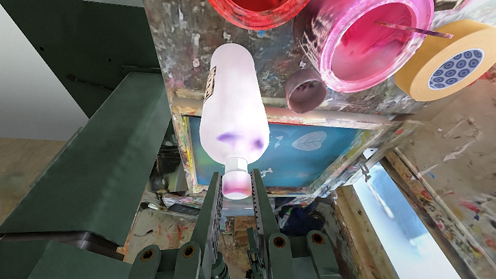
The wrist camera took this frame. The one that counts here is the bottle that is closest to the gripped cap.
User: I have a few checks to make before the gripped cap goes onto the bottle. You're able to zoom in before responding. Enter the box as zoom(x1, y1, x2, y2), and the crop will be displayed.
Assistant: zoom(210, 130, 310, 230)
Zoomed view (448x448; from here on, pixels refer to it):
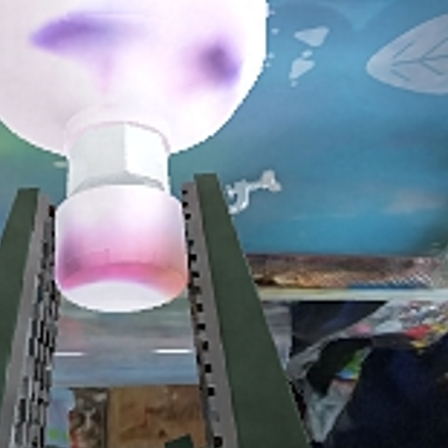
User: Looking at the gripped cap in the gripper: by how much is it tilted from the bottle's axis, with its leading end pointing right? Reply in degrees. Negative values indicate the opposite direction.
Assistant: -1
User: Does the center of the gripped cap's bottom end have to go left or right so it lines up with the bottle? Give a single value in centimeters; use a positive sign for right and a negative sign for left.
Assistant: -0.02
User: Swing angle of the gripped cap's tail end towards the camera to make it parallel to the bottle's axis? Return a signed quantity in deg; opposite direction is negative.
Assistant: 0
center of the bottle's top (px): [119, 198]
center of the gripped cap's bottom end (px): [120, 217]
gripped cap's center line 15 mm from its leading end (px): [123, 284]
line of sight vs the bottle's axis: 60°
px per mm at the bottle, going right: 4.5
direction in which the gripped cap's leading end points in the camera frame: [-0.08, -0.74, 0.66]
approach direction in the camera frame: [-0.06, -0.75, 0.66]
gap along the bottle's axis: 0.54 cm
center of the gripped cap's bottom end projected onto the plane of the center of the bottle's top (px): [120, 194]
